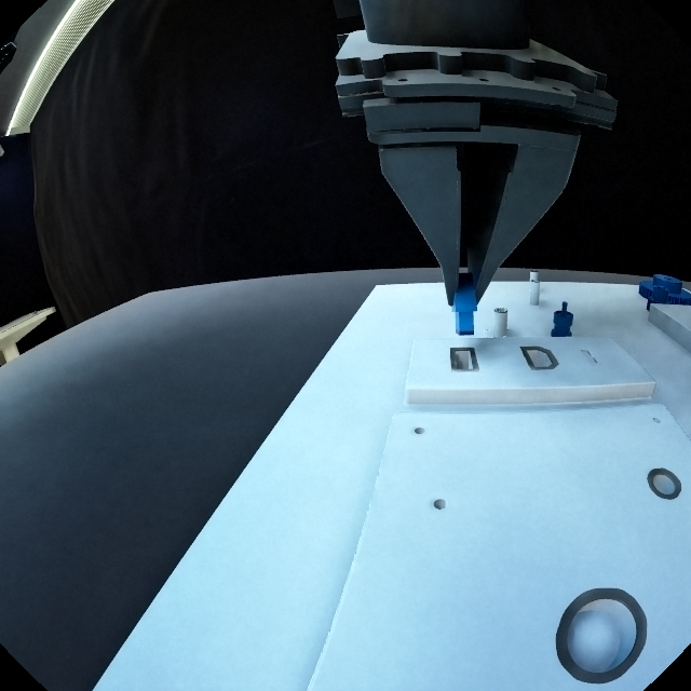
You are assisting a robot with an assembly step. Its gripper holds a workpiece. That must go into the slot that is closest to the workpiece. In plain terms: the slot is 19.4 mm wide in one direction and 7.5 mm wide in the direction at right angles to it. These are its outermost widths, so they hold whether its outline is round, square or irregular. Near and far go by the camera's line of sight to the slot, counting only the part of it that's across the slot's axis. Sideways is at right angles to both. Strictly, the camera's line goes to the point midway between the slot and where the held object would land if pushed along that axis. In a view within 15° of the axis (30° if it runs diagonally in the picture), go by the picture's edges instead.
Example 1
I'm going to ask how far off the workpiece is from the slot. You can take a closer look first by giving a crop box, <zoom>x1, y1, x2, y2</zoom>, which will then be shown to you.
<zoom>360, 250, 530, 420</zoom>
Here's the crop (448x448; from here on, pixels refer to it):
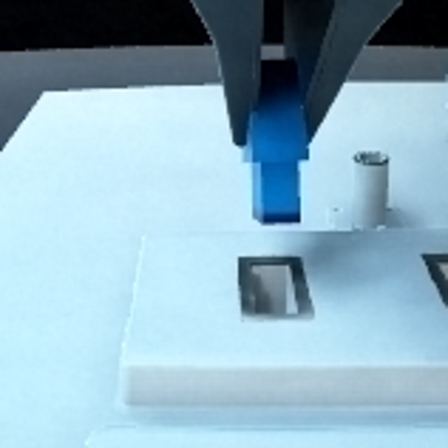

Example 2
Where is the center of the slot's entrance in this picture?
(273, 285)

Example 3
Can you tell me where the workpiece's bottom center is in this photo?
(275, 220)

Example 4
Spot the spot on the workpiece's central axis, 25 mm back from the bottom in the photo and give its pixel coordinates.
(269, 72)

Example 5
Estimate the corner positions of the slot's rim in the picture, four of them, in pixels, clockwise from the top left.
(250, 261), (289, 261), (299, 312), (254, 313)

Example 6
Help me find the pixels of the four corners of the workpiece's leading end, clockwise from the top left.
(252, 217), (286, 216), (300, 223), (262, 224)

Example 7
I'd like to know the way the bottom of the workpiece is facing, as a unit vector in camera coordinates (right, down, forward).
[0.05, 0.99, 0.09]

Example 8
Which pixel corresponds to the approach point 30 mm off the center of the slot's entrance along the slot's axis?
(274, 116)

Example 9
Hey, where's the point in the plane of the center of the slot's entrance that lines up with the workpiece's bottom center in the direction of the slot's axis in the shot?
(273, 280)

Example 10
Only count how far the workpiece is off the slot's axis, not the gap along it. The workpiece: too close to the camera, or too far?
Too far

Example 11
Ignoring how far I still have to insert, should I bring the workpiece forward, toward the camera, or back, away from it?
I should bring it forward.

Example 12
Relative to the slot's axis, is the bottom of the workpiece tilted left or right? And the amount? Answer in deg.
Right, 1.9 degrees

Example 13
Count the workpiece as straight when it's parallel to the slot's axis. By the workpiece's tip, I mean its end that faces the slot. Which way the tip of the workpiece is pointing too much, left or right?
It points too much to the right.

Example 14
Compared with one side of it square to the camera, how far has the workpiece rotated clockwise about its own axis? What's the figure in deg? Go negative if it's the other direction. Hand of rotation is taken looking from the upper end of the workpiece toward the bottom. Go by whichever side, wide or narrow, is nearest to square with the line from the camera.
-6.7

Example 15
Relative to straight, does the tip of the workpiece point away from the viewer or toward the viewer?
toward

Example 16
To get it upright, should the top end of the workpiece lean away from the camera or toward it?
toward

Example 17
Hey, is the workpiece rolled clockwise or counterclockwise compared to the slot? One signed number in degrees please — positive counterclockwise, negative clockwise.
2.6
